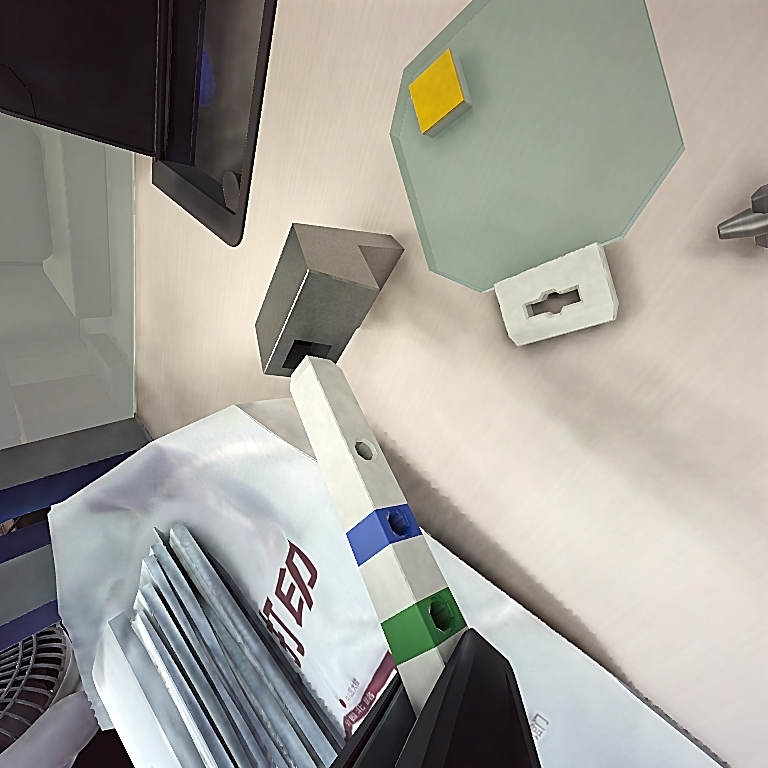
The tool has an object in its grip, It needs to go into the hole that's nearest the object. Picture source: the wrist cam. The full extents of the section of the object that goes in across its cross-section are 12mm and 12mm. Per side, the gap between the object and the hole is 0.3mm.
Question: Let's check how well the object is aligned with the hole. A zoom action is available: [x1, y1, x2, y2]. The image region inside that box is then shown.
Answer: [200, 260, 420, 480]
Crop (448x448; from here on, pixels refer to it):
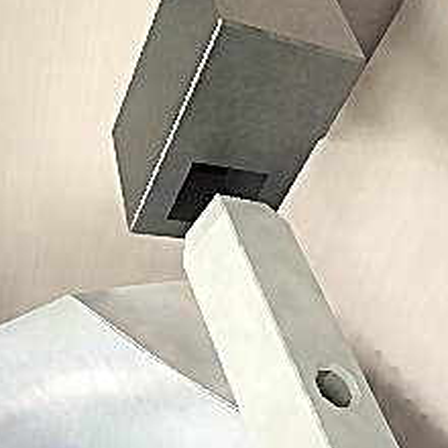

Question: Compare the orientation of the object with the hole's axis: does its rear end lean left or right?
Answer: right

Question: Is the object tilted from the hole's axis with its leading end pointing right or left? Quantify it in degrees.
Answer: 7° left

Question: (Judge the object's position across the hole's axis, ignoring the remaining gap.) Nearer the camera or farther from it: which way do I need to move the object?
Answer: Farther from it.

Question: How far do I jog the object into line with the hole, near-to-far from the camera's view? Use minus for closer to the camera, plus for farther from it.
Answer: +2 mm

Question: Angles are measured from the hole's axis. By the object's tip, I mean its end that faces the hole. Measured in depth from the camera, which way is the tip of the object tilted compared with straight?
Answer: Toward the camera

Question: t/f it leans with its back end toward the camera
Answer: false

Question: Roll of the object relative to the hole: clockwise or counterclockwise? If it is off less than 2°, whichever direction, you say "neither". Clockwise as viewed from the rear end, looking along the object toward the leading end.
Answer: clockwise

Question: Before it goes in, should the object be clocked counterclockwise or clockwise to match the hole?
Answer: counterclockwise
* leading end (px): [225, 218]
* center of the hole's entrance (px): [218, 196]
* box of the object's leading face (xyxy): [181, 190, 269, 244]
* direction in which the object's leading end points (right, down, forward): [-0.42, -0.76, 0.50]
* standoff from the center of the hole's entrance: 7 mm
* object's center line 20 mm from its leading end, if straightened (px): [254, 324]
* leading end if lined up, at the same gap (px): [226, 227]
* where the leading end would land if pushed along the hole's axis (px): [217, 188]
